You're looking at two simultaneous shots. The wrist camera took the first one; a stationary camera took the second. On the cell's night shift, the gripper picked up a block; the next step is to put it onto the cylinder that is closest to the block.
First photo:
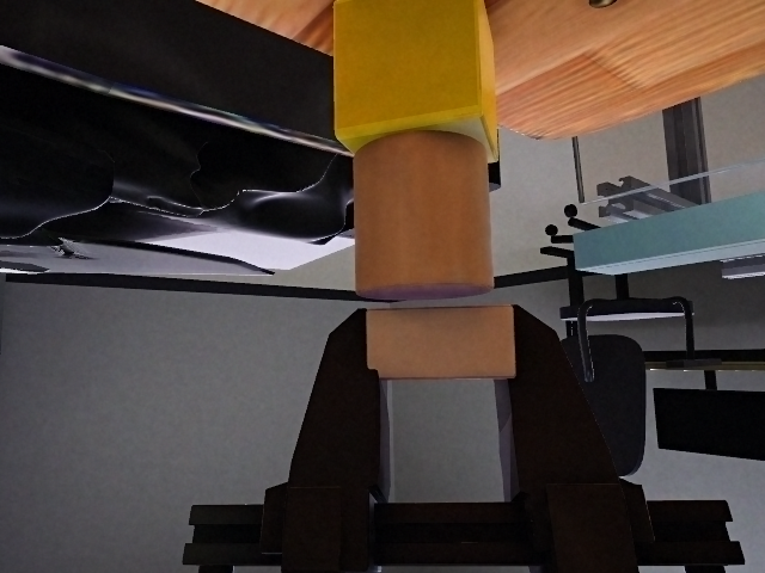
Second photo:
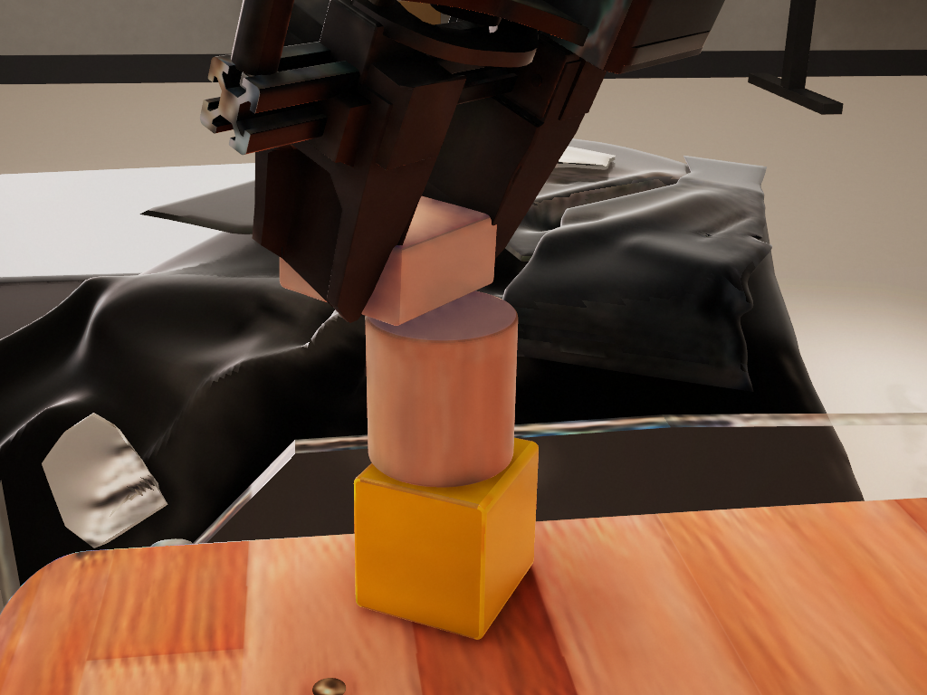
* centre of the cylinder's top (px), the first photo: x=424, y=293
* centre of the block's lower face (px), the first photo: x=438, y=314
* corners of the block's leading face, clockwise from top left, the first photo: x=365, y=308, x=513, y=303, x=498, y=319, x=381, y=322
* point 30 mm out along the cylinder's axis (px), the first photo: x=429, y=439
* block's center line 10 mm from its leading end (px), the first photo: x=440, y=358
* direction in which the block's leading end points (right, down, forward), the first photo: [-0.01, -0.99, 0.17]
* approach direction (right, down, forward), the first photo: [-0.02, -0.99, 0.13]
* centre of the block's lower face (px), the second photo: x=387, y=285
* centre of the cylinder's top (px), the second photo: x=441, y=312
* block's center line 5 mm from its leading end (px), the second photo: x=388, y=261
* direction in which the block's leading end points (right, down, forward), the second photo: [-0.05, 0.91, 0.40]
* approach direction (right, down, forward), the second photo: [-0.01, 0.92, 0.38]
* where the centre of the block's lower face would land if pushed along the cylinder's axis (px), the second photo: x=387, y=304
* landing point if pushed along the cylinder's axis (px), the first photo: x=438, y=298

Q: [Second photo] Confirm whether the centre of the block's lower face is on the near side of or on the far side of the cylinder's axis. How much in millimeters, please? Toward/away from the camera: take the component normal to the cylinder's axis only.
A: far side, 4.5 mm

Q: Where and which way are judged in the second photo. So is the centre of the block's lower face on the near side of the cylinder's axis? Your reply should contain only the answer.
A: no

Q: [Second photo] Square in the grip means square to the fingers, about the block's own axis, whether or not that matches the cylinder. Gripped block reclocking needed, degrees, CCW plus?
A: -1.6°

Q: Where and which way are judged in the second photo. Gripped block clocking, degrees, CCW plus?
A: +1.6°

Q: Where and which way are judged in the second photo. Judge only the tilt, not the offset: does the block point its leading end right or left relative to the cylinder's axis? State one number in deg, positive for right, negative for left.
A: -2.3

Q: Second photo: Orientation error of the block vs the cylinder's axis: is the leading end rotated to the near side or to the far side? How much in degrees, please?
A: far side, 1.4°

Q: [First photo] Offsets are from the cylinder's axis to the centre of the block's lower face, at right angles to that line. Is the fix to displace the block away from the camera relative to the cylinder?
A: No

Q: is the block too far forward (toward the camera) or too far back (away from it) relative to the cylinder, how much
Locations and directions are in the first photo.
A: too far back, 10.8 mm
